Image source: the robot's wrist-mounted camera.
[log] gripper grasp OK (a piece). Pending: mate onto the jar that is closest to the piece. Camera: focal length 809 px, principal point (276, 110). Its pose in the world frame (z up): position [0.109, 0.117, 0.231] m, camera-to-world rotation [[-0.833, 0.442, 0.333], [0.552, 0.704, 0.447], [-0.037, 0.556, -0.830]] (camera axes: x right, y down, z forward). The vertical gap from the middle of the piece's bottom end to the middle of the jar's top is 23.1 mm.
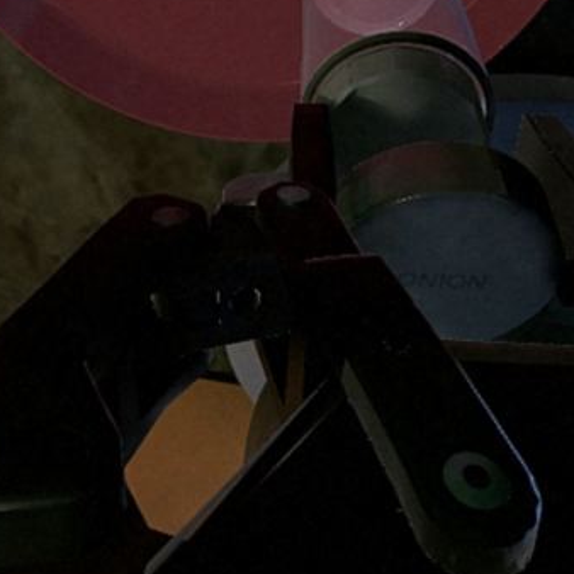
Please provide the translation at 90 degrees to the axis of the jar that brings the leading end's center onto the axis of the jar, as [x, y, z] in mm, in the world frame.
[2.1, -3.8, 0.0]
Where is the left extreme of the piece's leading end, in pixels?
(318, 242)
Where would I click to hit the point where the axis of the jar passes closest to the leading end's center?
(411, 217)
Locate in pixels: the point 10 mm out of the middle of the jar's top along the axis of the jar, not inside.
(404, 174)
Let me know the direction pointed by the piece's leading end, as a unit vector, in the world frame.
[-0.03, -0.09, -1.00]
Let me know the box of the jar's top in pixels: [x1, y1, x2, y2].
[312, 69, 489, 212]
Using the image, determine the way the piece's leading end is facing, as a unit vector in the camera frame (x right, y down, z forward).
[0.01, -0.63, 0.78]
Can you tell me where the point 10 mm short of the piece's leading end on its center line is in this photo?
(438, 267)
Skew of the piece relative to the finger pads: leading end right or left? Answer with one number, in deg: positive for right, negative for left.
0
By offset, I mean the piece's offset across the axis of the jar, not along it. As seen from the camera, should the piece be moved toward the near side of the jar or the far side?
near
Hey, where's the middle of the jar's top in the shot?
(400, 144)
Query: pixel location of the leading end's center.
(430, 226)
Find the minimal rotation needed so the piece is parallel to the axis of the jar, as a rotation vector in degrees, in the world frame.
[5, -2, 0]
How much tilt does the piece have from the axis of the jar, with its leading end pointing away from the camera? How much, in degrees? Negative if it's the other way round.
-5
